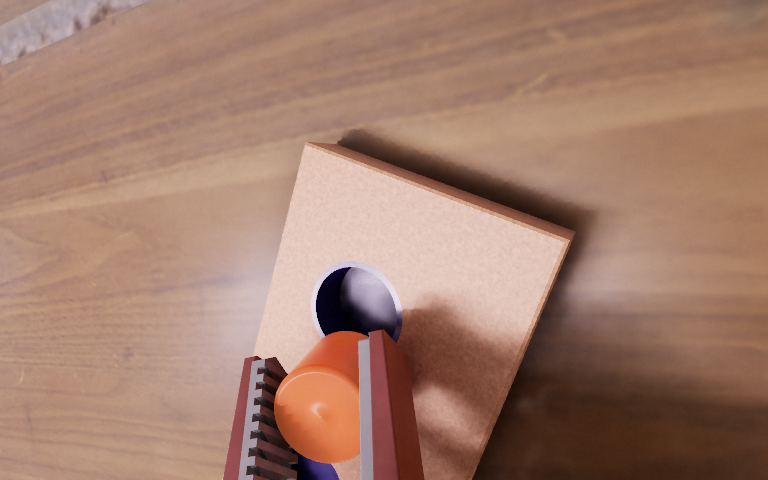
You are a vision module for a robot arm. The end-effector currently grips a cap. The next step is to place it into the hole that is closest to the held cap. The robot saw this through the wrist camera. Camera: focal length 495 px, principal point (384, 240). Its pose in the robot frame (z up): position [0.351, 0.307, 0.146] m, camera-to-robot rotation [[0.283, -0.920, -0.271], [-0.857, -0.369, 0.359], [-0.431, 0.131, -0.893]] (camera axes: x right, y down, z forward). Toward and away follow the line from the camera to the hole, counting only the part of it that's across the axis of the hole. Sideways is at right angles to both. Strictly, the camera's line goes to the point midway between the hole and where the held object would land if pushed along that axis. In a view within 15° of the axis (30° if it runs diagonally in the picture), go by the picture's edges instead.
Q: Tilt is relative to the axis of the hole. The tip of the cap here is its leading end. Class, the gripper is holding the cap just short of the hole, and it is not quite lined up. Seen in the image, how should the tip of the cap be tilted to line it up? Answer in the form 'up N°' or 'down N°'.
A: down 9°

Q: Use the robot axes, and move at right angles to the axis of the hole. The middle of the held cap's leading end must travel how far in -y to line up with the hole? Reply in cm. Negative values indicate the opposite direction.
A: -0.66

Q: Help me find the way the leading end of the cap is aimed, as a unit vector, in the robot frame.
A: [-0.04, 0.21, -0.98]

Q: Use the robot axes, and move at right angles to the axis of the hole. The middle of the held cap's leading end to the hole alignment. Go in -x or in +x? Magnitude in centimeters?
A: 1.63 cm +x

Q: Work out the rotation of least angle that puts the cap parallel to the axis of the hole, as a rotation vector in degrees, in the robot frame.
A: [-12, -2, 0]

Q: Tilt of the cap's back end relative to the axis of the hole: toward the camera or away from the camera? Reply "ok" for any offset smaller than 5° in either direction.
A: toward

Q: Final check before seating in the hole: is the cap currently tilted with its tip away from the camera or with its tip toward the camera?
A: It is tilted with its tip 9° away from the camera.

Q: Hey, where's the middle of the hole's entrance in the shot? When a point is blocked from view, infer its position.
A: (354, 312)

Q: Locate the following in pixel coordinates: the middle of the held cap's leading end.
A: (350, 374)

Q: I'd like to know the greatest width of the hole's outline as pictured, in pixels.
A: 93

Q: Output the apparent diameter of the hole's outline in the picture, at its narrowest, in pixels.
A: 77

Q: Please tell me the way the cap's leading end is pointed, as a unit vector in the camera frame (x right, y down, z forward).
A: [0.22, -0.17, 0.96]

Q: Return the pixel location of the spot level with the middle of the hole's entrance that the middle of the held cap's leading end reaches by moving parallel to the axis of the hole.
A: (358, 368)

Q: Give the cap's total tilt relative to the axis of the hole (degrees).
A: 13
